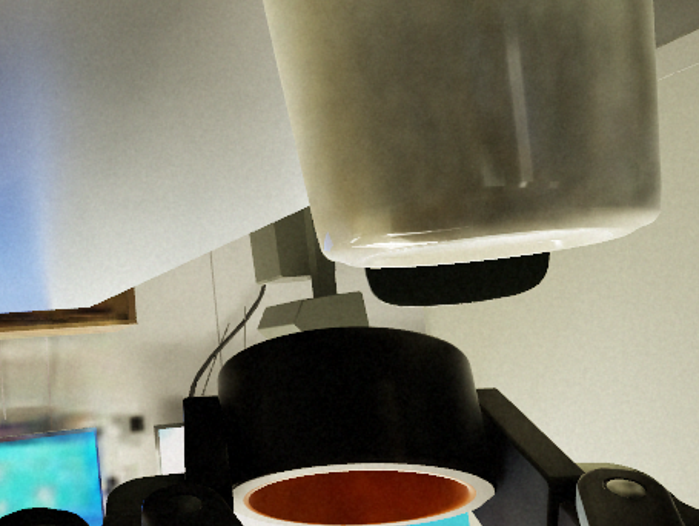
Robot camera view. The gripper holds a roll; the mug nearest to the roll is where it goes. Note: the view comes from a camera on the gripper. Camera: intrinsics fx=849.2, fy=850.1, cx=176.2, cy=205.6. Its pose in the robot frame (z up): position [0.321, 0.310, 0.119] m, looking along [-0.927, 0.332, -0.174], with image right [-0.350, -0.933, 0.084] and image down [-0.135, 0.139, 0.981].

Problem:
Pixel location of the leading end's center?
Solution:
[341, 376]
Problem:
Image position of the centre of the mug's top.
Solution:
[482, 249]
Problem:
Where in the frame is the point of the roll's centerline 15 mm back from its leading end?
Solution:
[348, 455]
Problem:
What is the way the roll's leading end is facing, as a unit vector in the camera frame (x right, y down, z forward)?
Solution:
[0.01, -0.84, 0.54]
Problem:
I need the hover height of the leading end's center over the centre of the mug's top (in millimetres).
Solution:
21.0
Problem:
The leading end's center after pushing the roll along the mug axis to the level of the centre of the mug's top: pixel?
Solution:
[328, 265]
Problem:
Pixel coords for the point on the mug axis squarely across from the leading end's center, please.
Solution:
[499, 363]
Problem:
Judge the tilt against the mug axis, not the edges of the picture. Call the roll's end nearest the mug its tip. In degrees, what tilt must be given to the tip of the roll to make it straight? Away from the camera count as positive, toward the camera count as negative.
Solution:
-23°
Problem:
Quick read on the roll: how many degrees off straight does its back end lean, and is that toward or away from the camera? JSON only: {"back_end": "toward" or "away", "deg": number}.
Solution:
{"back_end": "toward", "deg": 23}
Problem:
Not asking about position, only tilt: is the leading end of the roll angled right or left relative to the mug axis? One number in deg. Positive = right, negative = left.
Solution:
-1
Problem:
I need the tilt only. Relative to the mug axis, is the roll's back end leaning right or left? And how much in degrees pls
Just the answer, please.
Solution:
1° right
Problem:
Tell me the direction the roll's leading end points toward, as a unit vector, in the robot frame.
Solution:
[-0.39, 0.05, -0.92]
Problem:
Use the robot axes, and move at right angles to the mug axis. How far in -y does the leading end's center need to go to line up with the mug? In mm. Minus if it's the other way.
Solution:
28.3
